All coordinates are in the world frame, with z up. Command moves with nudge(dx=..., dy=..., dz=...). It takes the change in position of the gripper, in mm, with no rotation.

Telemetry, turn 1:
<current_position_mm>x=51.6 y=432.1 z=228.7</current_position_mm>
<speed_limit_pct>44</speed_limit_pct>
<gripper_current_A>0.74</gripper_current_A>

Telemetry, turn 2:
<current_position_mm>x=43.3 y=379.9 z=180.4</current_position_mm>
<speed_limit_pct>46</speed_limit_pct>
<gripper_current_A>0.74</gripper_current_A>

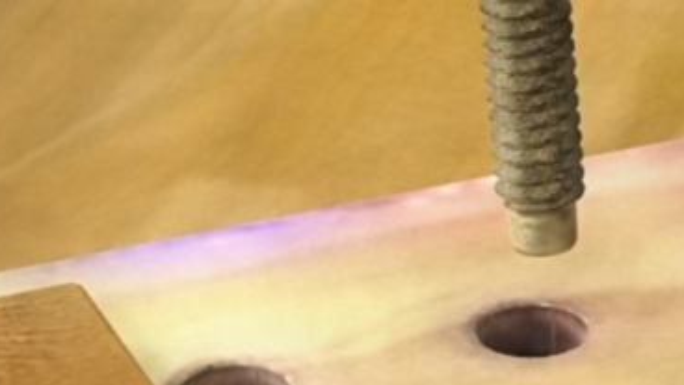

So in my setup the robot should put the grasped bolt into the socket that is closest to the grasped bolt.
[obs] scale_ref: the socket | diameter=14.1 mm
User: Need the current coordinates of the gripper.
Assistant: x=43.3 y=379.9 z=180.4
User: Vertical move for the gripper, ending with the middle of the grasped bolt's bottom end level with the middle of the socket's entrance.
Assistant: nudge(dx=0.0, dy=0.0, dz=-11.2)
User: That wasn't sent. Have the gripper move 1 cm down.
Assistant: nudge(dx=0.0, dy=0.0, dz=-10.0)
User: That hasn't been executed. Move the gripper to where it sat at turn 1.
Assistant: nudge(dx=8.3, dy=52.2, dz=48.3)
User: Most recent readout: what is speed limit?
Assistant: 46%
